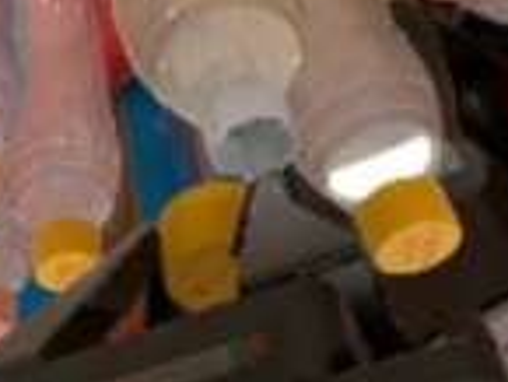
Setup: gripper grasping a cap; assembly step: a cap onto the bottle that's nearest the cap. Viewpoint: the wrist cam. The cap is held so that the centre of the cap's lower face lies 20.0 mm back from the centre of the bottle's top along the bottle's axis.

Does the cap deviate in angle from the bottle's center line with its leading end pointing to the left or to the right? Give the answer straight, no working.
right
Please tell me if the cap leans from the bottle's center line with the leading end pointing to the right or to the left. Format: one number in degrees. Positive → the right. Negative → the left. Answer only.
5
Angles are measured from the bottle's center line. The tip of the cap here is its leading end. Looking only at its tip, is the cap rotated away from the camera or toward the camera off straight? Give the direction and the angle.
Away from the camera, 4°
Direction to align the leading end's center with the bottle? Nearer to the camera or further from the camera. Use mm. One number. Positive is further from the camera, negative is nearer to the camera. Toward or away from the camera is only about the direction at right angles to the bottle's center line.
-0.9
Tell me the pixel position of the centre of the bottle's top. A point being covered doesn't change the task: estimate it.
(254, 150)
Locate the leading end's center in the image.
(219, 223)
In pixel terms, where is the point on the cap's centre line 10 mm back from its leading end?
(223, 253)
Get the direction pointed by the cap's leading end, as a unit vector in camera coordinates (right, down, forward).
[-0.06, -0.70, 0.71]
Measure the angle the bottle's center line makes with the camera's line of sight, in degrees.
49
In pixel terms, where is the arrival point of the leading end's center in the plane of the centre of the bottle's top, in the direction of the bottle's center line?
(204, 166)
